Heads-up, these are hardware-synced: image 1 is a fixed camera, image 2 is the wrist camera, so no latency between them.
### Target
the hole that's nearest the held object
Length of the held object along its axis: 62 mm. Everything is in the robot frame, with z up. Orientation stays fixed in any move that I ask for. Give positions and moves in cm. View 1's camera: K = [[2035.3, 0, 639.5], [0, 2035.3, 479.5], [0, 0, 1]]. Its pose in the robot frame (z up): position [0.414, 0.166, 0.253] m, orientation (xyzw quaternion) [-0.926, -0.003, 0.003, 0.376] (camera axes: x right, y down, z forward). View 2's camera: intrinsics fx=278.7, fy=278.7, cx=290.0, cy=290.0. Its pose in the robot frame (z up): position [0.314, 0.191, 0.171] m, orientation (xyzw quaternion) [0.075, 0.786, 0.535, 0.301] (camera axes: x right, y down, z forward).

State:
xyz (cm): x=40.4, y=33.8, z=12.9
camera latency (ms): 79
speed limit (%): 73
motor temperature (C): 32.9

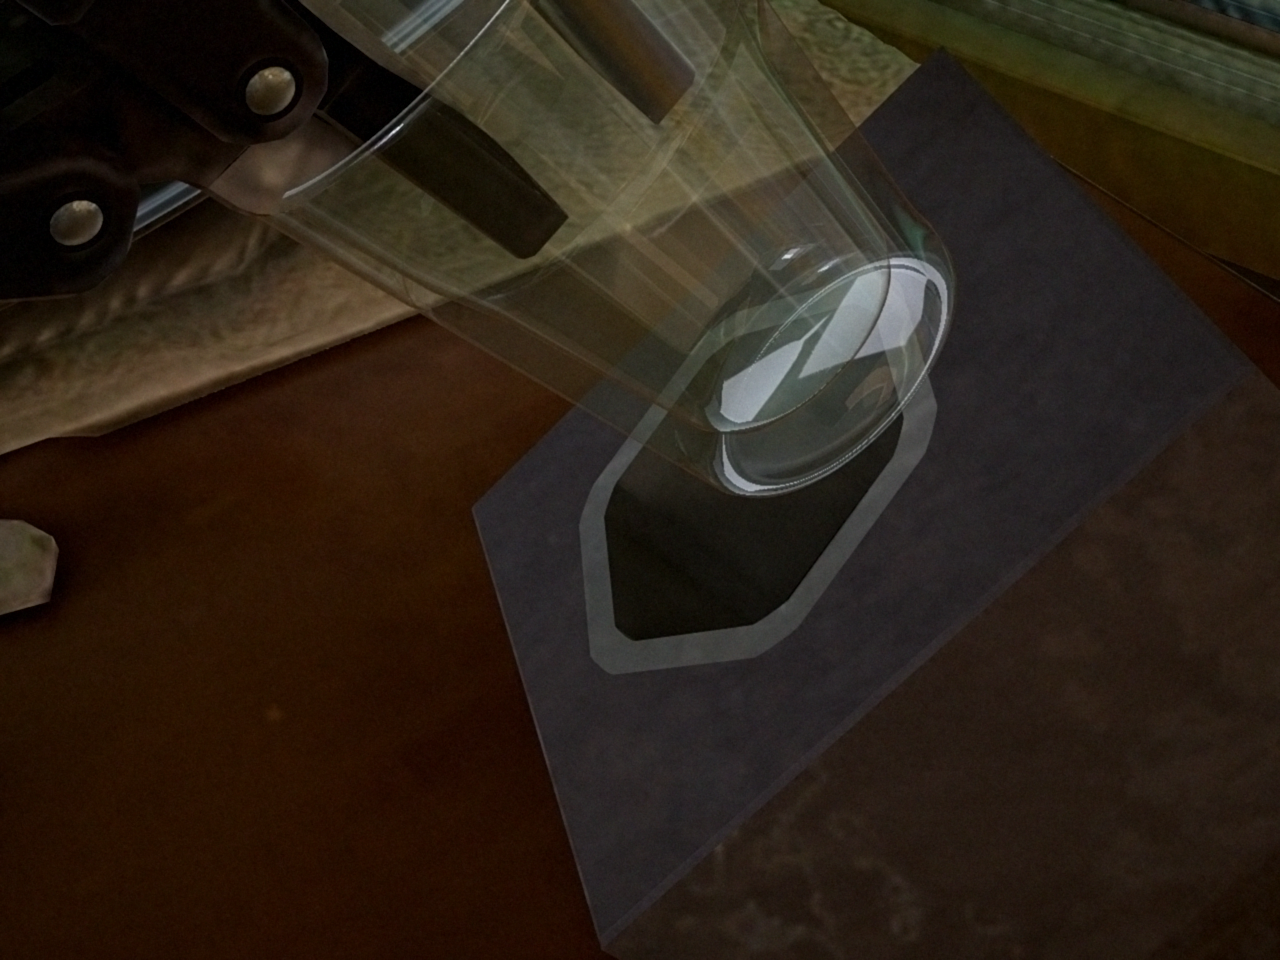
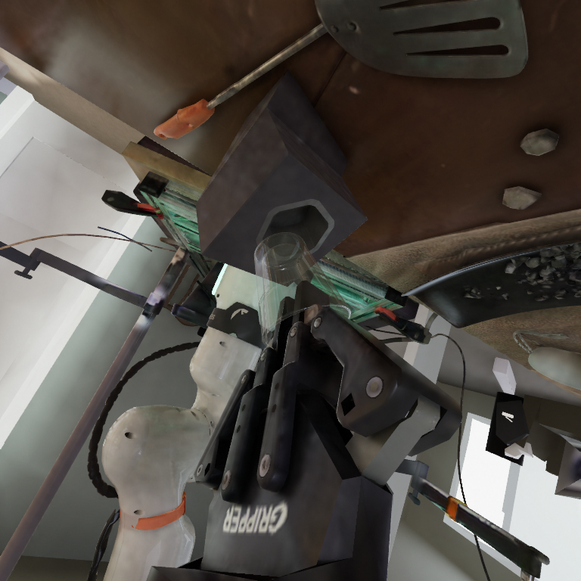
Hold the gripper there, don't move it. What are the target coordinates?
x=40.4, y=33.8, z=12.9
